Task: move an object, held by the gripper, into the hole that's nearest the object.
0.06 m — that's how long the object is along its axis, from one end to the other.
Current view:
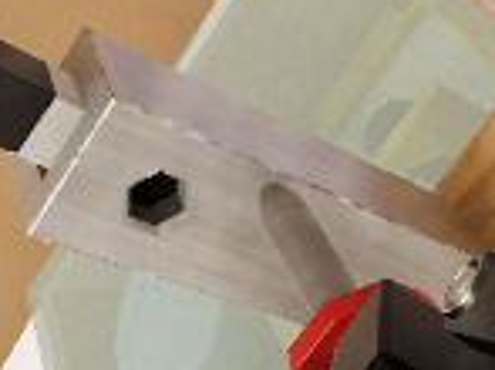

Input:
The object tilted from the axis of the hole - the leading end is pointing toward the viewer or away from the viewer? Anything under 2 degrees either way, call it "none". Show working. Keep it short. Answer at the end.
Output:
Leading end at x=271, y=191
20 mm back along its center line: x=334, y=296
If it were straight, that would be at x=329, y=290
The difference has a component of 7.8 px away from the viewer
At about 6.48 px/mm, that's 7.8 / 6.48 = 1.2 mm
Its tail end leans asin(1.2 / 20) = 3° that way, so its leading end points toward the viewer
Answer: Toward

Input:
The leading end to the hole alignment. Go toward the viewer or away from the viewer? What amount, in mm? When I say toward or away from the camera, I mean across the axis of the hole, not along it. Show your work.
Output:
Leading end at x=271, y=191, hole at x=158, y=202
Gap along the axis ≈ 1.9 mm
Pushed straight in, it lands at x=266, y=183
Its miss has a component of 30.9 px away from the viewer
Scale that way ≈ 6.48 px/mm
Offset = 30.9 / 6.48 = 4.8 mm
Answer: 4.8 mm toward

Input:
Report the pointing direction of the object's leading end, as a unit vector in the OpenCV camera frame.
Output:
[-0.41, -0.56, 0.72]

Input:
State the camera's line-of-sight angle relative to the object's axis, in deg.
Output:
42

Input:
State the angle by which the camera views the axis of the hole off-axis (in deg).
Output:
36
